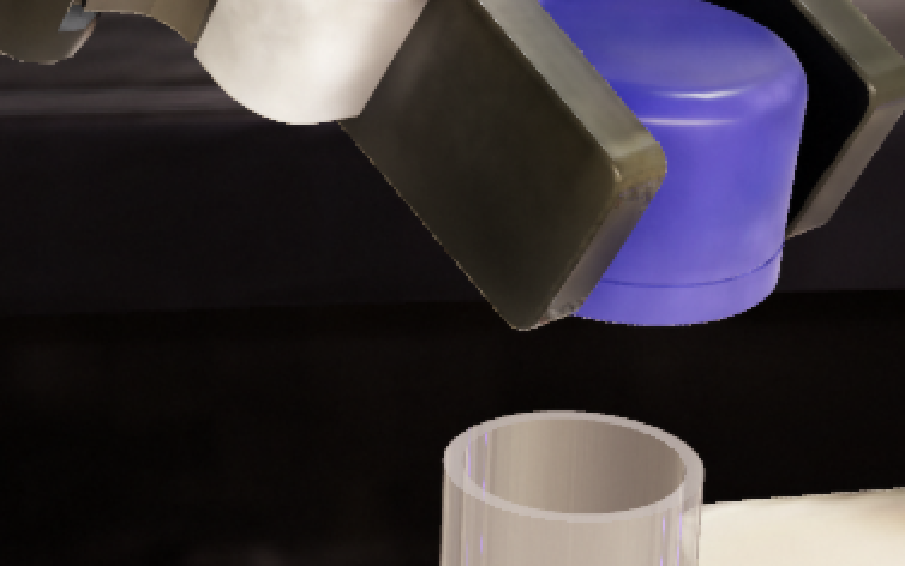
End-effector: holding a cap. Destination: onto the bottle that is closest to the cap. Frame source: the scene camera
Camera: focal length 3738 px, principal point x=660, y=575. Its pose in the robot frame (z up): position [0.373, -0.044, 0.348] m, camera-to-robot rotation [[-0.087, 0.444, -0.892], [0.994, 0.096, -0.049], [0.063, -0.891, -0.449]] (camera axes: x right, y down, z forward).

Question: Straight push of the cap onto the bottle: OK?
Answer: No. Tilt the cap's rear end 3° left and 3° to the far side, pivoting on its lower end. Shift the cap 3 mm left and 2 mm to the near side. Then push it straight on.
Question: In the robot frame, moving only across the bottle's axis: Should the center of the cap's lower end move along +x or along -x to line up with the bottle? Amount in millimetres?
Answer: 2 mm +x
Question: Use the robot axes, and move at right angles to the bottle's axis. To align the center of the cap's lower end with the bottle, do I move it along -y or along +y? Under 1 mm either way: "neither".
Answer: -y
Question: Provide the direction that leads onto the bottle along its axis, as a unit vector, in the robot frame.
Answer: [0.00, 0.00, -1.00]
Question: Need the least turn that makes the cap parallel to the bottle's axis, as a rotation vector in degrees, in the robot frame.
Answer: [4, -2, 0]
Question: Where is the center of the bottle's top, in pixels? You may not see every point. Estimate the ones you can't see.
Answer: x=574, y=464
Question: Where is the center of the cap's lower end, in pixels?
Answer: x=621, y=256
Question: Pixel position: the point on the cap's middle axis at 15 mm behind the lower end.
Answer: x=640, y=110
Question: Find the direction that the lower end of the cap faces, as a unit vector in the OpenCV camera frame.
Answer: [-0.12, 0.86, 0.49]
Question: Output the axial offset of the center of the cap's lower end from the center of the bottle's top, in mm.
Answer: 21
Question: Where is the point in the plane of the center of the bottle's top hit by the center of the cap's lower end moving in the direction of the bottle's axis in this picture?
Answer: x=608, y=458
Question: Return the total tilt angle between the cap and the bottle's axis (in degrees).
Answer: 4
